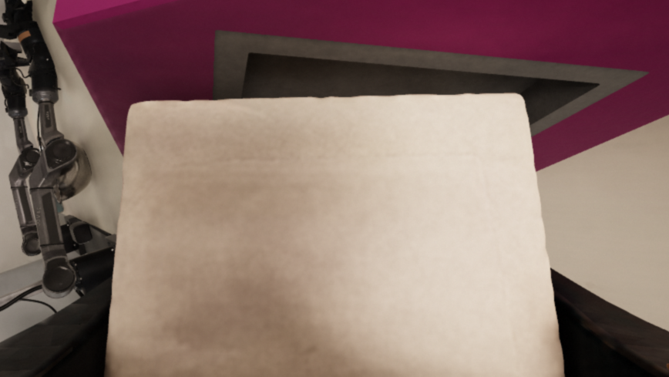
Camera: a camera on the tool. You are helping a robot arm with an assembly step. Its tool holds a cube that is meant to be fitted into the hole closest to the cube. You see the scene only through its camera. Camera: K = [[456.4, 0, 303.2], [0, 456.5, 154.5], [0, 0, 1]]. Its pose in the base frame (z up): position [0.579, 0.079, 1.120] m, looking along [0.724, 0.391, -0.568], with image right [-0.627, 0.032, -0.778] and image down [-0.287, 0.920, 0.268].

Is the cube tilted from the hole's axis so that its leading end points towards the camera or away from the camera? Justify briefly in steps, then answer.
If it were straight, the cube would be seen about 70° from end-on
It's seen about 75° from end-on
Its tail end leans 75 - 70 = 5° away from the camera, so its leading end points towards the camera
So: Towards

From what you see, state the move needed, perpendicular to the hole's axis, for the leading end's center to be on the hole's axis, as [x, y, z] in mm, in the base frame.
[-8.3, 2.0, -13.7]

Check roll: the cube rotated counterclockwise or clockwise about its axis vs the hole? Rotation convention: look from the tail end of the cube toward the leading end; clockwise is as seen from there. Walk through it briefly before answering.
Across its leading end, its midline runs from (181, 151) to (461, 144)
Matched to the hole, that would run from (176, 143) to (449, 152)
So it's rolled about 12° counterclockwise
So: Counterclockwise

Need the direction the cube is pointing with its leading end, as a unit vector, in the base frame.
[0.47, -0.79, -0.39]

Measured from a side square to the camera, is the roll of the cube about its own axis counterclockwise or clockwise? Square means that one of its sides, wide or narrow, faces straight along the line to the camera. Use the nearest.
Clockwise

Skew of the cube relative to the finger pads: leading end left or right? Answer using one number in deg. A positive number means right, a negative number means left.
-1

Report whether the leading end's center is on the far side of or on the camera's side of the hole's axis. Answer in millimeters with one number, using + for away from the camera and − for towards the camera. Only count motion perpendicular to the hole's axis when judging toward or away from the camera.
-4.3

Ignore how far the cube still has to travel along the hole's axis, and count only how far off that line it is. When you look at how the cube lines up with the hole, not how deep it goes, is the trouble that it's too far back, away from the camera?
No

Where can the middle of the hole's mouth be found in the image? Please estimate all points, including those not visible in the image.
(374, 137)

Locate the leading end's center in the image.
(321, 148)

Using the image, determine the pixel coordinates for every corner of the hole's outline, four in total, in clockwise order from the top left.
(248, 52), (601, 83), (437, 179), (229, 171)

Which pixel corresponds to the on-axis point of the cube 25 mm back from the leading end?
(324, 236)

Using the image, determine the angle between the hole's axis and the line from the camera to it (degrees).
69

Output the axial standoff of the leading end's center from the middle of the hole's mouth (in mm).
4.1

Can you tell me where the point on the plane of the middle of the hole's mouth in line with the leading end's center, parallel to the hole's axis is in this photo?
(320, 135)

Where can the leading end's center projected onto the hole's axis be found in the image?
(375, 150)
